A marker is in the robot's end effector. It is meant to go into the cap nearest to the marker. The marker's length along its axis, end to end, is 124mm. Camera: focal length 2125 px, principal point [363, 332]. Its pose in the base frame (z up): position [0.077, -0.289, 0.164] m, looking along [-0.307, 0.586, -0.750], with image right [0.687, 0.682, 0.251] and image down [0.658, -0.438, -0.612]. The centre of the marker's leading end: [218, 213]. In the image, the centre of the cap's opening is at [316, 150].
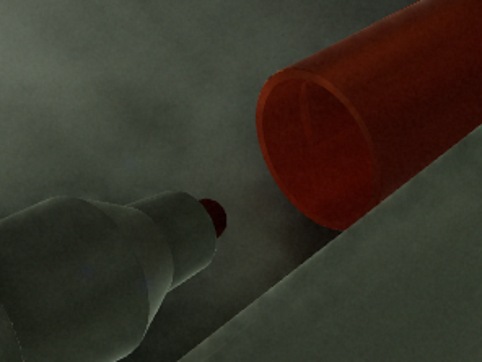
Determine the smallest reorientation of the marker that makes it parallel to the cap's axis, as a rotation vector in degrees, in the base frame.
[8, 0, -2]

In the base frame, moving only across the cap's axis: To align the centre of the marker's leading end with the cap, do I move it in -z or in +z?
-z

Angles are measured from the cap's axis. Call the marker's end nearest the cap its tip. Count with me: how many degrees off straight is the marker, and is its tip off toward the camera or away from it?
8 degrees, away from the camera.

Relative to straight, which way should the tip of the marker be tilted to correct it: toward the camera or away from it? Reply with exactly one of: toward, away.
toward

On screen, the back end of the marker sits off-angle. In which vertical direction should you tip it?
Down

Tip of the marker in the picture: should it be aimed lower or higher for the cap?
higher

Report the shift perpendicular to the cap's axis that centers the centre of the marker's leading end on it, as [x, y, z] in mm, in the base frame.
[-3.1, -0.1, -4.3]

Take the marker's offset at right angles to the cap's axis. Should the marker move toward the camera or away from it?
away

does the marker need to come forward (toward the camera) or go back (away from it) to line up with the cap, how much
back, 5 mm
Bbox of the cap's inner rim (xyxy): [262, 77, 373, 221]
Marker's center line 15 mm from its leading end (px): [93, 274]
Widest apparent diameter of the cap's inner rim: 154 px
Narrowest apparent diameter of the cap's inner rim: 94 px
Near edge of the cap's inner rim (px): [359, 126]
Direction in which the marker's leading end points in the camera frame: [0.61, -0.36, 0.70]
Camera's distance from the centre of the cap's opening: 19.4 cm
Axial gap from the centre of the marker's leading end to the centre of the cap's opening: 17 mm
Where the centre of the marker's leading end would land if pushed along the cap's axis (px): [352, 139]
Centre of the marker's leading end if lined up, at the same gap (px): [184, 223]
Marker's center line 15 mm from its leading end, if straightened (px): [84, 288]
